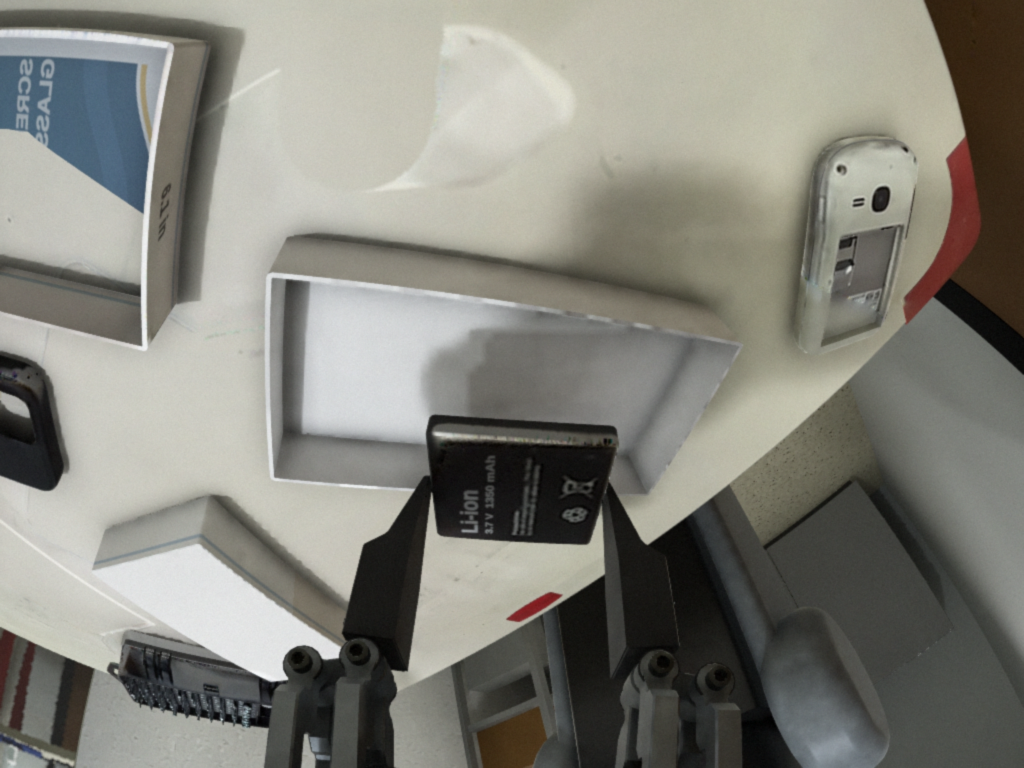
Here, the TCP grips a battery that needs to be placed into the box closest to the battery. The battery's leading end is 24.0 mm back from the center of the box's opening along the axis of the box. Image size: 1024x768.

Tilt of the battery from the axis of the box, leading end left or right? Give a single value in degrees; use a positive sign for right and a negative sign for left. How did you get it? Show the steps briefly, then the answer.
Leading end at (518, 478)
10 mm back along its center line: (517, 504)
If it were straight, that would be at (525, 503)
The difference has a component of 7.7 px left
At about 3.35 px/mm, that's 7.7 / 3.35 = 2.3 mm
Its tail end leans asin(2.3 / 10) = 13° that way, so its leading end points right
So: 13

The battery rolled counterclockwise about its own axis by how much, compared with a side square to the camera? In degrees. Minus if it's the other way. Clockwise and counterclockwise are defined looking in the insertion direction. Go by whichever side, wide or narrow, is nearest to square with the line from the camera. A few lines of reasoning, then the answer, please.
Across its leading end, its midline runs from (434, 472) to (602, 482)
Square to the camera, that would run from (434, 474) to (603, 480)
So it's rolled about 2° clockwise
So: -2

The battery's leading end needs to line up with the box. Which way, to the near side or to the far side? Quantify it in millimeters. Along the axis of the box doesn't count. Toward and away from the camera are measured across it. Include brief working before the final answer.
Leading end at (518, 478), box at (507, 414)
Gap along the axis ≈ 24.0 mm
Pushed straight in, it lands at (504, 426)
Its miss has a component of 10.9 px to the far side
Scale that way ≈ 2.09 px/mm
Offset = 10.9 / 2.09 = 5.2 mm
So: 5.2 mm to the near side

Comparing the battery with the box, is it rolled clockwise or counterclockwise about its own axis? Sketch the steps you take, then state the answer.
Across its leading end, its midline runs from (434, 472) to (602, 482)
Matched to the box, that would run from (435, 460) to (597, 494)
So it's rolled about 13° counterclockwise
So: Counterclockwise
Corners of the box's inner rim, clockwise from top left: (268, 273), (739, 346), (648, 494), (274, 478)
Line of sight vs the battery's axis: 51°
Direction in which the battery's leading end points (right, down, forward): [0.04, -0.64, 0.77]
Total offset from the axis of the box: 5.6 mm
